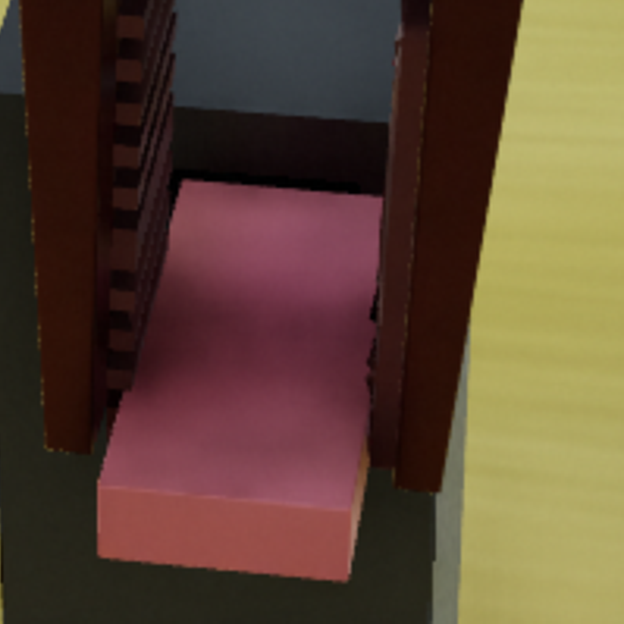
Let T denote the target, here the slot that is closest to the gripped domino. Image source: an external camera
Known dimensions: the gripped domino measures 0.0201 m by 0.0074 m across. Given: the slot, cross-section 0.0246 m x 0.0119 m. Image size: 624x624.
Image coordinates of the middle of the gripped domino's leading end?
[293, 222]
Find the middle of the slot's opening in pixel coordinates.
[223, 227]
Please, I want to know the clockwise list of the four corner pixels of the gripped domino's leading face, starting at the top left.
[181, 177], [407, 197], [404, 267], [181, 247]
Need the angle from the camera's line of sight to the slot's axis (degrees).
36.0
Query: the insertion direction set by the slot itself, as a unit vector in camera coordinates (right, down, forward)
[0.13, -0.54, 0.83]
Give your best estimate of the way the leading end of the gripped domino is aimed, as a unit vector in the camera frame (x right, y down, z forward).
[0.13, -0.51, 0.85]
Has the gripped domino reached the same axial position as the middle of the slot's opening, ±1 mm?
Yes
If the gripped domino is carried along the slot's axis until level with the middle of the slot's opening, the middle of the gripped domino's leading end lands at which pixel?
[294, 218]
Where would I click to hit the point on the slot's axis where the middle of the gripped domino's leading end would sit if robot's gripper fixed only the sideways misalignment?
[222, 231]
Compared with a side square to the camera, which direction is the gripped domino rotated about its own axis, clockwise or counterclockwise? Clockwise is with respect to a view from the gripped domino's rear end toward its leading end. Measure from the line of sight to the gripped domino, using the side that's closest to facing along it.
Counterclockwise
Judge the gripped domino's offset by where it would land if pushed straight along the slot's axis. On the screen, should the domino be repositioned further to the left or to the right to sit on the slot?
It should be repositioned further to the left.
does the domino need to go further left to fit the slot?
yes
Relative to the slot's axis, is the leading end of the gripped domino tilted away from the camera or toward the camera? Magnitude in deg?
2.0 degrees away
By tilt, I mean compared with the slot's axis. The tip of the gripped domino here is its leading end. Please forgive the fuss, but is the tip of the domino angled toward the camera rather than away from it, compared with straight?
No
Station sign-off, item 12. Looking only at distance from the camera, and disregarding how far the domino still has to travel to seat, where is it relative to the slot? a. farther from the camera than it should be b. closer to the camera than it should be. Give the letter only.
b
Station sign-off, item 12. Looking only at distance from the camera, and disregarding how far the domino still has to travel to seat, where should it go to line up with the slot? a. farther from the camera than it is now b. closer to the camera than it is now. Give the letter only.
a
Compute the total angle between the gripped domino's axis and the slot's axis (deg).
2.0
